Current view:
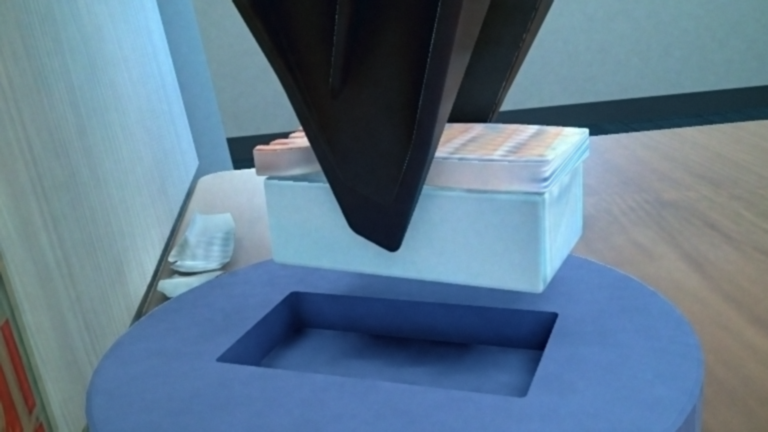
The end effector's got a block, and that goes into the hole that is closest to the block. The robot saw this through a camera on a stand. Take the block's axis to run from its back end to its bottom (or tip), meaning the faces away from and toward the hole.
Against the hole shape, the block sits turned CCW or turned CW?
CW

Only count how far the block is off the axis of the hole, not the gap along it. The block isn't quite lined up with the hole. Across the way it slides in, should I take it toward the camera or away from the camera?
toward

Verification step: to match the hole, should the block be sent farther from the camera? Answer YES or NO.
NO

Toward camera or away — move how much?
16.8 mm toward the camera.

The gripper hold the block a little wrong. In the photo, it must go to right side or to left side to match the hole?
Left side

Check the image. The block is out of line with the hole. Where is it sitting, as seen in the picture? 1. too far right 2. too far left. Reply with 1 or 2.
1

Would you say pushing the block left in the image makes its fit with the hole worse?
No
